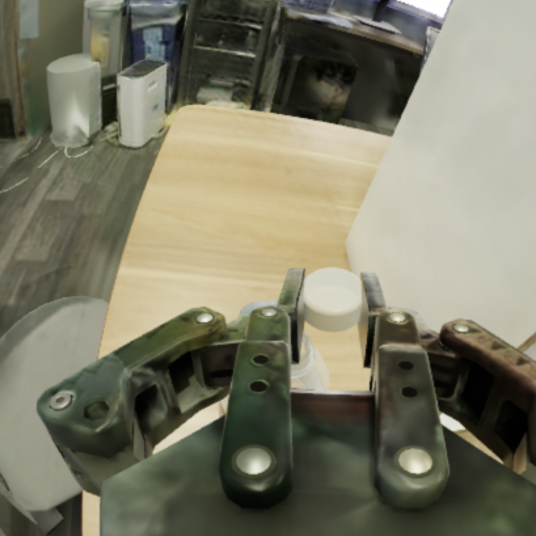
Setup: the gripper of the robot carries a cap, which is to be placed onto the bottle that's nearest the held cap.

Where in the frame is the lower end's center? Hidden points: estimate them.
[332, 307]
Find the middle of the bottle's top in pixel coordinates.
[291, 340]
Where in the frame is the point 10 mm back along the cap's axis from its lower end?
[332, 290]
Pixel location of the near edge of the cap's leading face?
[322, 330]
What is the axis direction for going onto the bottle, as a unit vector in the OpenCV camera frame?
[-0.30, 0.63, 0.72]
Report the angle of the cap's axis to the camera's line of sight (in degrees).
41°
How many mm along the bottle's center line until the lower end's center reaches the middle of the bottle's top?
36 mm
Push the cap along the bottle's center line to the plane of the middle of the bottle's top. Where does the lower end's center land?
[310, 350]
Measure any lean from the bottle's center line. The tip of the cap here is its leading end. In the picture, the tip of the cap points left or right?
right
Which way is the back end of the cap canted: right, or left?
It's canted left.
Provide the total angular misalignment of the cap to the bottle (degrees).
15°
